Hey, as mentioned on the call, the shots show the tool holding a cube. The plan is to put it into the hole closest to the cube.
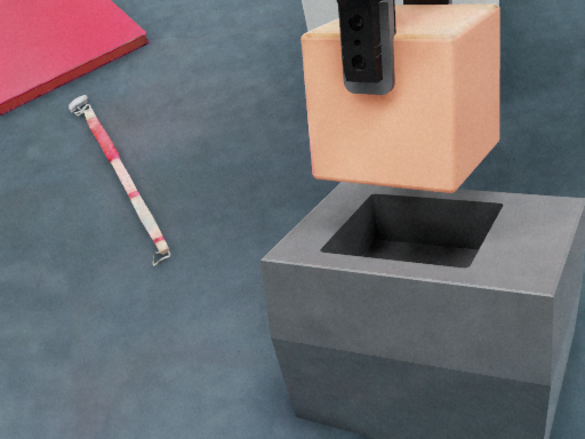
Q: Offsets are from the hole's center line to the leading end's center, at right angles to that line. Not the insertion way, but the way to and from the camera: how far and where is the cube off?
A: 8 mm too far from the camera

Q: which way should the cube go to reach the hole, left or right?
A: right

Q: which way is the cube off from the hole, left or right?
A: left

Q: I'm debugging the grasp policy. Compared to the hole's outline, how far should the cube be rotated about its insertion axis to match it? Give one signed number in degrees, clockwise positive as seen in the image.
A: -3°

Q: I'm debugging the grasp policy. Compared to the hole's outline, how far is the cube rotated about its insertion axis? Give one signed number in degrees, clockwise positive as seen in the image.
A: 3°
